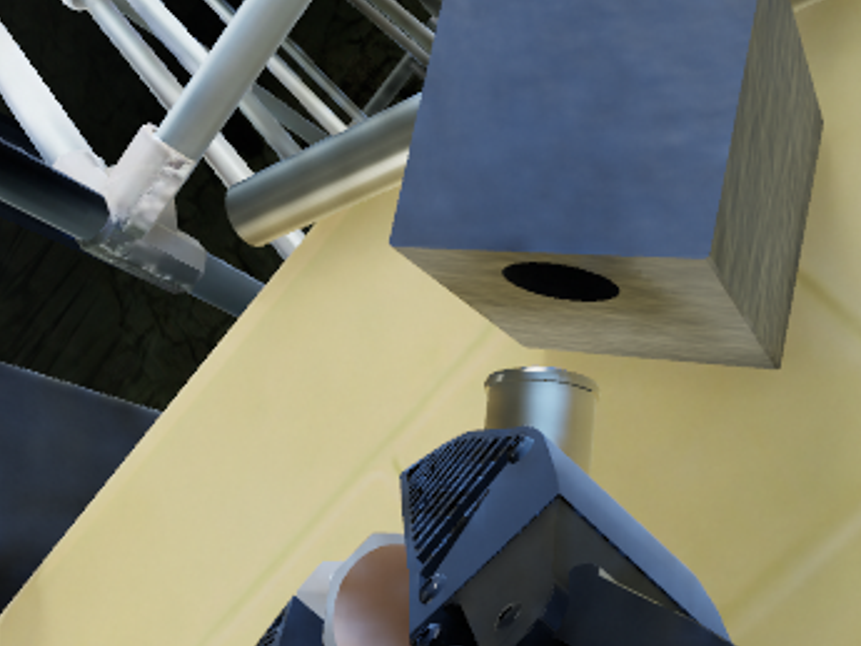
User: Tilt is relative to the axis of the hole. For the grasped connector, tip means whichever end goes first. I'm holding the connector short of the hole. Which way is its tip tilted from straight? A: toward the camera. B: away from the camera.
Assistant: B
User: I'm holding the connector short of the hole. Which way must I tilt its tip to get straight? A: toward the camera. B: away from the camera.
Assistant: A
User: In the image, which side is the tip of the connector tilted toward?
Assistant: Left
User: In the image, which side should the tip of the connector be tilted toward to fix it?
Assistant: Right
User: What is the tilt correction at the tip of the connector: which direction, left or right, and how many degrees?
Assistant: Right, 6°
